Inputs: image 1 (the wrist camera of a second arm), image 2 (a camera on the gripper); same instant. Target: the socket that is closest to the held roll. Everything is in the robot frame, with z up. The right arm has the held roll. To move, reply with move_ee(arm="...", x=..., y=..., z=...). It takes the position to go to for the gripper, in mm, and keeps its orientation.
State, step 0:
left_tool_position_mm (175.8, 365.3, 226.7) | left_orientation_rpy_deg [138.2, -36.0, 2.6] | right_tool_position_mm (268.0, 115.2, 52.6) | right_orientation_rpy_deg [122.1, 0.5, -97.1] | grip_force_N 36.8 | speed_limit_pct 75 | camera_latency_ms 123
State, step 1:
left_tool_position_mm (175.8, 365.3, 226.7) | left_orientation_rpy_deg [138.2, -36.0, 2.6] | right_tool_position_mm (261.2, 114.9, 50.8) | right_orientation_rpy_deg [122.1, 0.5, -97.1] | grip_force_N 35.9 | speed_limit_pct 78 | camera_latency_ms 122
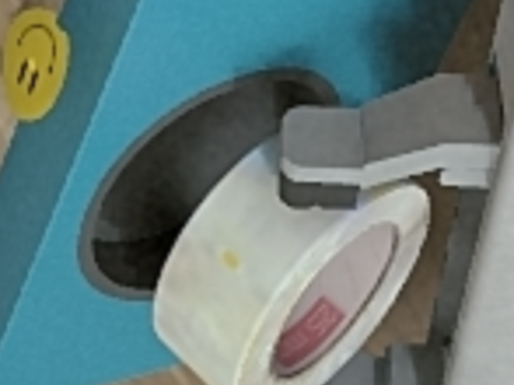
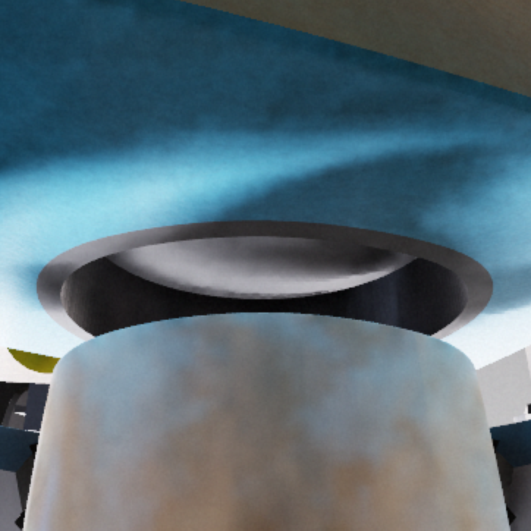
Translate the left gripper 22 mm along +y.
move_ee(arm="left", x=175.8, y=387.3, z=226.7)
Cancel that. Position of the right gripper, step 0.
(268.0, 115.2, 52.6)
